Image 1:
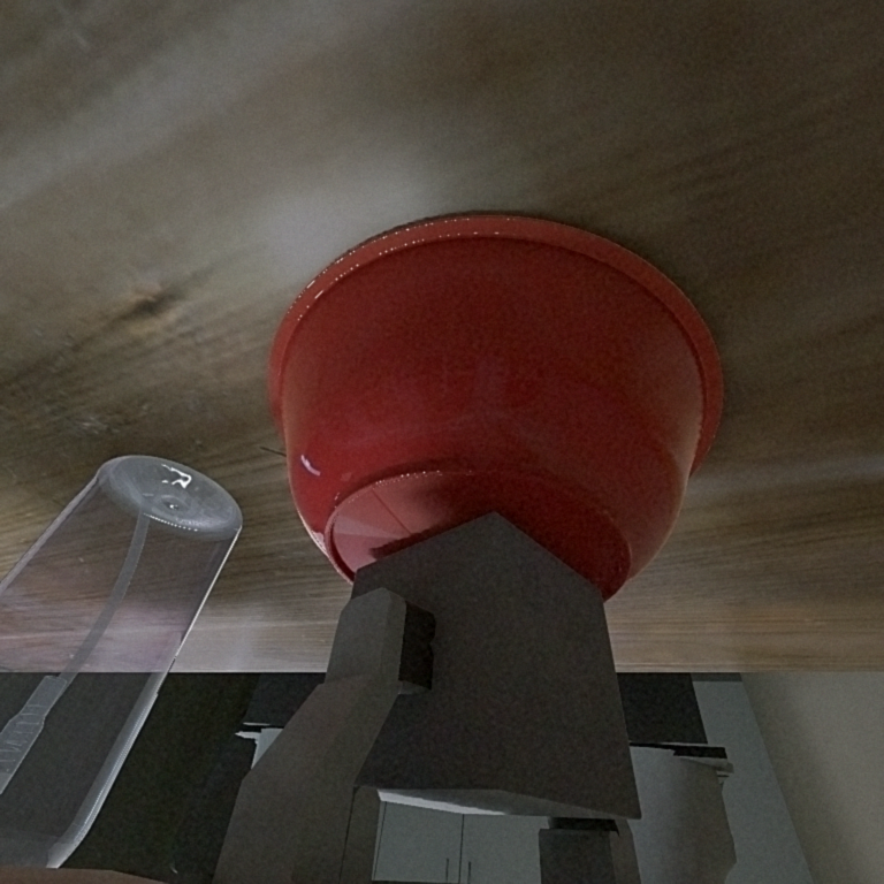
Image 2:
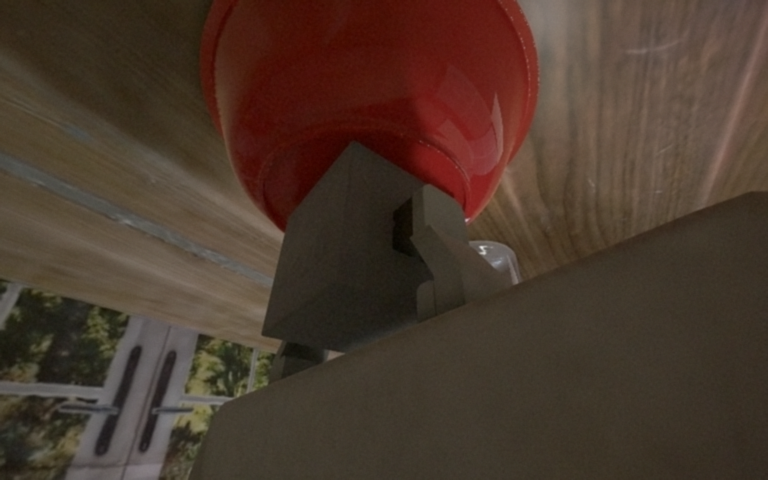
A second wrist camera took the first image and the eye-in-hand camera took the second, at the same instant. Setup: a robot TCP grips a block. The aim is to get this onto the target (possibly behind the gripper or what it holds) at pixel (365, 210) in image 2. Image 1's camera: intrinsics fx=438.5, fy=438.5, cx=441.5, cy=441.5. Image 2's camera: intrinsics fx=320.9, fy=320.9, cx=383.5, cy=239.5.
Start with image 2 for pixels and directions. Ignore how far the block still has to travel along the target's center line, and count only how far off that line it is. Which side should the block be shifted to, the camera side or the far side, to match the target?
The far side, 3.3 mm.
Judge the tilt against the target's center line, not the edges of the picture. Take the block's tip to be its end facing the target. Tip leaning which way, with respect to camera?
Away from the camera.
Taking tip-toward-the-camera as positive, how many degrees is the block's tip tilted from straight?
-3 degrees
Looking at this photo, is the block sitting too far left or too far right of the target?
It's sitting too far right.
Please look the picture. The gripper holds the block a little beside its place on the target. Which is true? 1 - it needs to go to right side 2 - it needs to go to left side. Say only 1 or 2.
2
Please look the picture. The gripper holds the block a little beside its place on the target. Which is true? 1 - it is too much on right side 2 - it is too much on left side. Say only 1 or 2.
1
